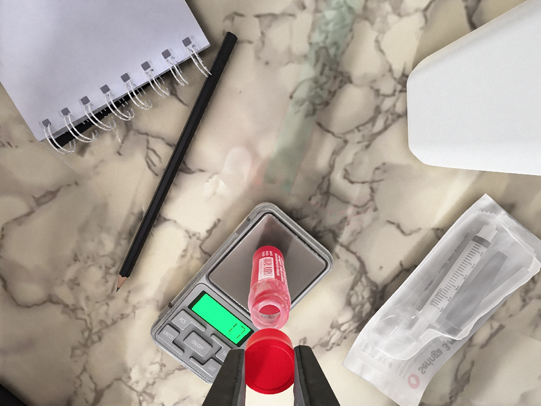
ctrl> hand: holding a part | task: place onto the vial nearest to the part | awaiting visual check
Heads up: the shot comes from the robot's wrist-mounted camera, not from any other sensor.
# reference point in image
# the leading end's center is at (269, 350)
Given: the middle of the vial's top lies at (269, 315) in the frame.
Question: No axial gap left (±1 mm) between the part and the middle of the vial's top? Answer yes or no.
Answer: no
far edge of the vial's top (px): (270, 333)
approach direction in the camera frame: [-0.02, -0.18, 0.98]
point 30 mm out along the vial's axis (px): (271, 371)
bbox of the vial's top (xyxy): [250, 298, 288, 333]
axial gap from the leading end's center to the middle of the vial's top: 20.7 mm
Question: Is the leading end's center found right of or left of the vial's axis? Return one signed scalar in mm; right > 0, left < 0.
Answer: -0.5
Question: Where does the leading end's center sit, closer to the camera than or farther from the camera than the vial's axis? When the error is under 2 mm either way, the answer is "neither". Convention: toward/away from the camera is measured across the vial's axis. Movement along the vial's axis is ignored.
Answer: neither
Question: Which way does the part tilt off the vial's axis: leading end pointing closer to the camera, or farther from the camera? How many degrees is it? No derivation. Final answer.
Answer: farther, 3.5°
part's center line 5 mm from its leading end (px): (269, 359)
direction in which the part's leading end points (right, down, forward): [-0.01, -0.12, 0.99]
